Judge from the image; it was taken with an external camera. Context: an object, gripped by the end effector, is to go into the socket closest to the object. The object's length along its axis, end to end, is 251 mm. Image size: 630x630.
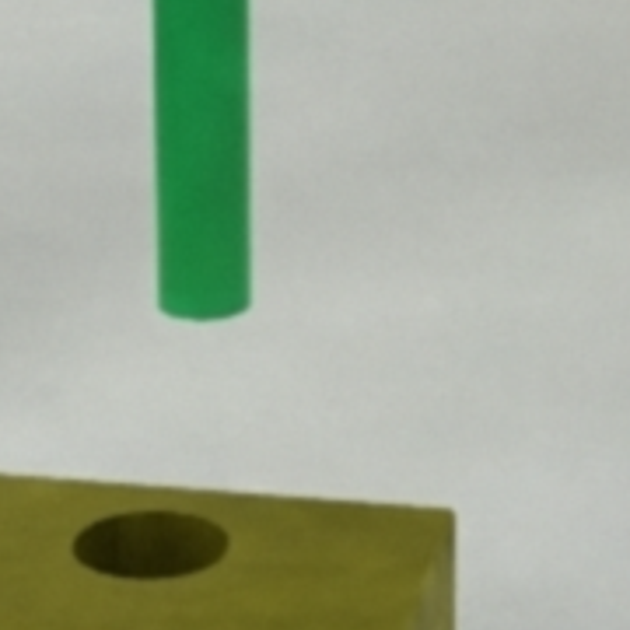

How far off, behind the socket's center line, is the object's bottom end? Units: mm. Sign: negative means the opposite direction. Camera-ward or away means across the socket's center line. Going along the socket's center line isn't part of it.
1
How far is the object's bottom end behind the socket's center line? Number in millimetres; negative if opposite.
1
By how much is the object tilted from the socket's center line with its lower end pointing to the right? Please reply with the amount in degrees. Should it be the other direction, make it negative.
0
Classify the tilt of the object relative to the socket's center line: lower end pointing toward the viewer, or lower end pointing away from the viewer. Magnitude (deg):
1° away
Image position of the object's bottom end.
(204, 302)
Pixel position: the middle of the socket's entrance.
(150, 544)
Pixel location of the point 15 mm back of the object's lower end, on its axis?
(201, 121)
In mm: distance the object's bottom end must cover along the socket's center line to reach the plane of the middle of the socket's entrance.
20 mm
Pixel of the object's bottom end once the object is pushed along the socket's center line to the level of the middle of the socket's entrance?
(208, 538)
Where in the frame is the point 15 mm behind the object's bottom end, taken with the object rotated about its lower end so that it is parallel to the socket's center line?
(201, 120)
